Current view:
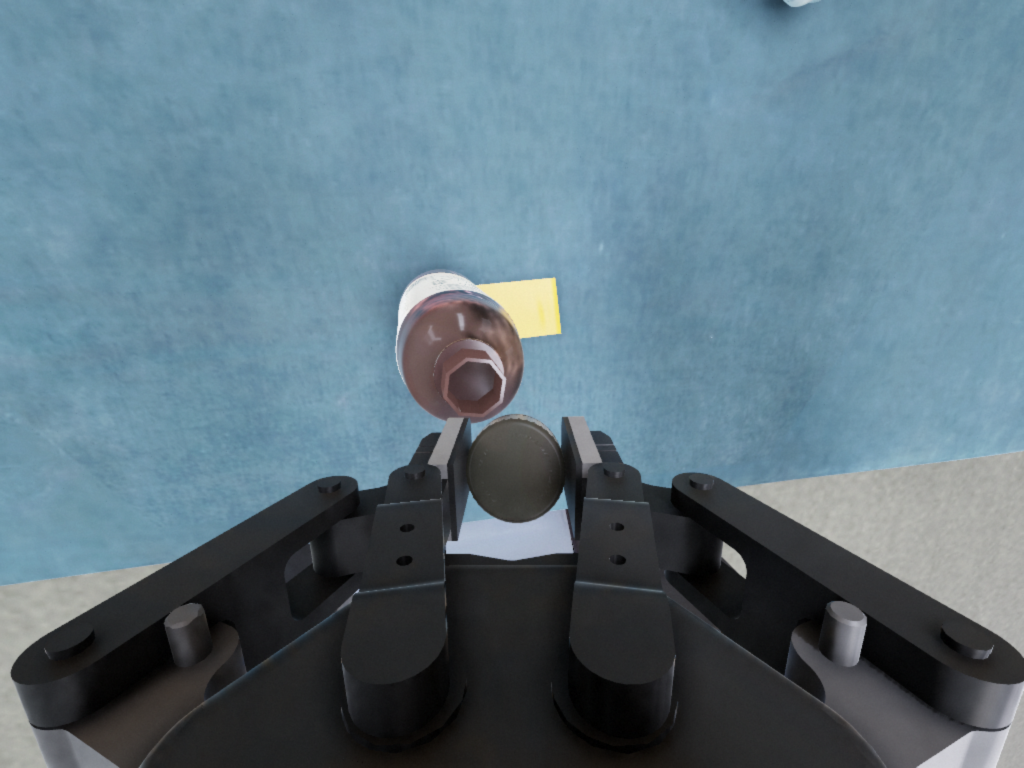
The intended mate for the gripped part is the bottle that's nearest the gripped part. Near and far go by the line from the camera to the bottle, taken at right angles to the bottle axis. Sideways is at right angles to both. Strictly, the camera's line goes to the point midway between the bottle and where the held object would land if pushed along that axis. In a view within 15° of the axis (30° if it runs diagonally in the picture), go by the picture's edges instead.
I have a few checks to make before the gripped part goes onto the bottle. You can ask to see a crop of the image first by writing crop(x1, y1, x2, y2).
crop(400, 260, 680, 540)
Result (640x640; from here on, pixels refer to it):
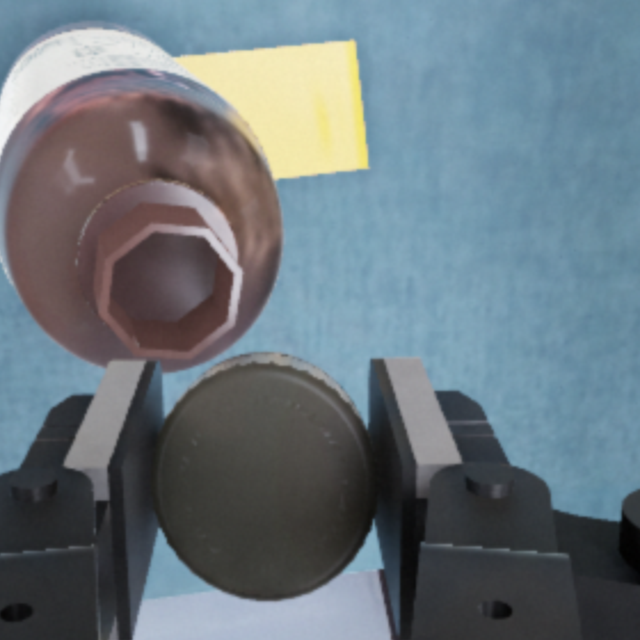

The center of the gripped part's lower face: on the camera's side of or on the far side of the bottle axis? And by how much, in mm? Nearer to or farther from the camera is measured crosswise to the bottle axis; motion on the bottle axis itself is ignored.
15.8 mm to the far side

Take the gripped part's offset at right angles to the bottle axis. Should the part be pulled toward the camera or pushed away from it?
pulled

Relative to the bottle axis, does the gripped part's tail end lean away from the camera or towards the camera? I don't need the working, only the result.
Towards

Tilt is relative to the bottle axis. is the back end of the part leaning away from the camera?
no

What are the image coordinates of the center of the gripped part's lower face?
[267, 459]

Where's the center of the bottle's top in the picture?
[171, 292]

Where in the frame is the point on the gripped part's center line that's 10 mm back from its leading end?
[265, 471]

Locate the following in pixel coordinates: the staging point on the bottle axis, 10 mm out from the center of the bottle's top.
[180, 310]

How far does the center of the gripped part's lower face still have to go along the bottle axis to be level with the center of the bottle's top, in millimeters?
38.1 mm

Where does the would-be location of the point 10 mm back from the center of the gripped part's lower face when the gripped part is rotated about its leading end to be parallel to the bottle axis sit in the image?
[283, 492]

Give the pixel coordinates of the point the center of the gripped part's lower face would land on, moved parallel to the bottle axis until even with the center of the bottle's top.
[219, 364]

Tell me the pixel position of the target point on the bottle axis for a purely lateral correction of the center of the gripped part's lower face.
[210, 374]

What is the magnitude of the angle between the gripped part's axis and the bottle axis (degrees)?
22.2
